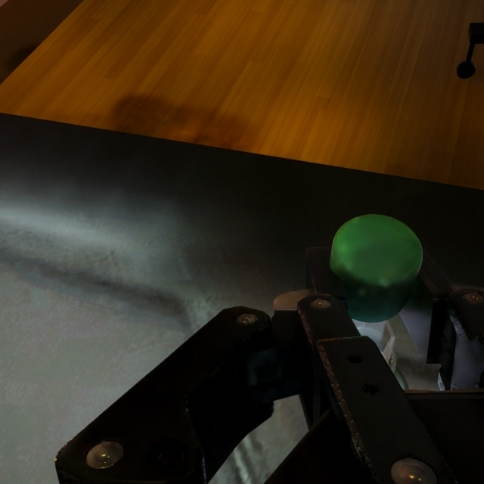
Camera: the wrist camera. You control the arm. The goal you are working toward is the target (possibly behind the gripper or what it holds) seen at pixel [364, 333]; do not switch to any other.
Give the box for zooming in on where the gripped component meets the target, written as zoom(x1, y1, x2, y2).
zoom(270, 240, 440, 410)
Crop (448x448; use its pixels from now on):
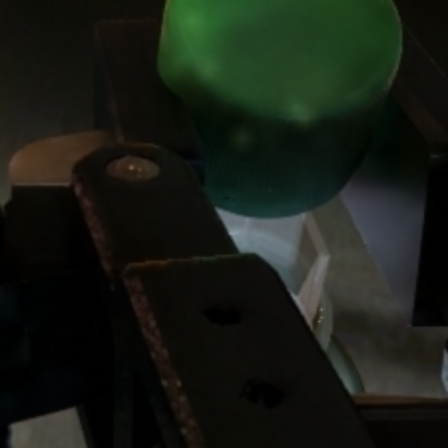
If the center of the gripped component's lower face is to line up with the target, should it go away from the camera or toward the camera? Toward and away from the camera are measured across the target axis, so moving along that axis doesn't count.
toward
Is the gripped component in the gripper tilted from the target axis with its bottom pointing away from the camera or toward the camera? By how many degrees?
toward, 1.1 deg
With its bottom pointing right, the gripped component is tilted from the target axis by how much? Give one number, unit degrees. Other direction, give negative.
-4.0
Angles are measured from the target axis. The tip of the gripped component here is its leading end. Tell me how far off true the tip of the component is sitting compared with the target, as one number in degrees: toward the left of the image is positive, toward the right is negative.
4.0°
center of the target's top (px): (249, 247)
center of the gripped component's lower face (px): (255, 127)
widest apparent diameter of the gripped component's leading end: 213 px
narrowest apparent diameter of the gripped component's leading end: 174 px
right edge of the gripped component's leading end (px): (361, 146)
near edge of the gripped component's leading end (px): (243, 218)
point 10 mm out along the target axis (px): (254, 214)
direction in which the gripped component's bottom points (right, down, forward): [0.07, 0.59, 0.81]
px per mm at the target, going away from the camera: 6.7
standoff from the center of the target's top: 26.1 mm
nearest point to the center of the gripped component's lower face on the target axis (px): (262, 153)
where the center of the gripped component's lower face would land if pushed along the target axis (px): (243, 223)
